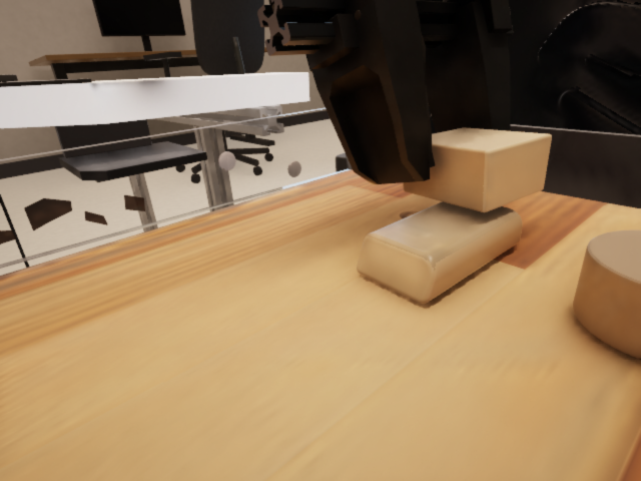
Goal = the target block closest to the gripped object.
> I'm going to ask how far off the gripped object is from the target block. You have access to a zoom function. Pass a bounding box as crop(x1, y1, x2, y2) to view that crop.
crop(310, 70, 620, 380)
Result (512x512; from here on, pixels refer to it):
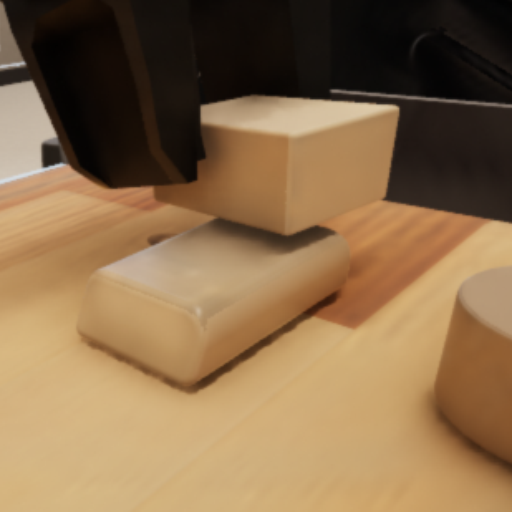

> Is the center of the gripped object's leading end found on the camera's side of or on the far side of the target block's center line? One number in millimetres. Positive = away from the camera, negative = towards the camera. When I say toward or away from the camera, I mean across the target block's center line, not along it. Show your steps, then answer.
Lower end at (264,200), target block at (222,248)
Gap along the axis ≈ 2.1 mm
Pushed straight on, it lands at (263,211)
Its miss has a component of 39.1 px away from the camera
Scale that way ≈ 1.99 px/mm
Offset = 39.1 / 1.99 = 19.6 mm
Answer: 19.6

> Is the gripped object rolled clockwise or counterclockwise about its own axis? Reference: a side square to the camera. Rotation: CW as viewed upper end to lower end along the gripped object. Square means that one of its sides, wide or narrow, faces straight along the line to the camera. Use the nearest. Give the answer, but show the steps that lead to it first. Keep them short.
Across its lower end, its midline runs from (201,186) to (340,217)
Square to the camera, that would run from (182,197) to (354,203)
So it's rolled about 35° clockwise
Answer: clockwise

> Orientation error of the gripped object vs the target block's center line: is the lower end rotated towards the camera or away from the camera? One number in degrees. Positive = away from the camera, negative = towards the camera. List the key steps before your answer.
If it were straight, the gripped object would be seen about 72° from end-on
It's seen about 74° from end-on
Its upper end leans 74 - 72 = 2° away from the camera, so its lower end points towards the camera
Answer: -2

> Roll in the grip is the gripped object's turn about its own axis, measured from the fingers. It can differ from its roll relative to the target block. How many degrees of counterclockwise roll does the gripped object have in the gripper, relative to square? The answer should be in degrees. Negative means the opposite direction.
-6

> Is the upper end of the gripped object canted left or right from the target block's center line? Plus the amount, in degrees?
1° left

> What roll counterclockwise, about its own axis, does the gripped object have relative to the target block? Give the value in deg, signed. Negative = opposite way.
-6

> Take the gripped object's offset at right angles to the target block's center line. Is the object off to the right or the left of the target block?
It's off to the right.

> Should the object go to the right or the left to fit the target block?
It should go to the left.
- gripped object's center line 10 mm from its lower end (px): (268,145)
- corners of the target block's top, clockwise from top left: (87,268), (236,205), (347,229), (202,311)
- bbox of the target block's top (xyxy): [87, 205, 347, 311]
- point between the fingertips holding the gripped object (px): (212,162)
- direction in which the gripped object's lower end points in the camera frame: [0.07, 0.92, 0.40]
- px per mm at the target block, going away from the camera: 2.3
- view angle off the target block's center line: 68°
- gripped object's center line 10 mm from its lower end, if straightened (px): (269,145)
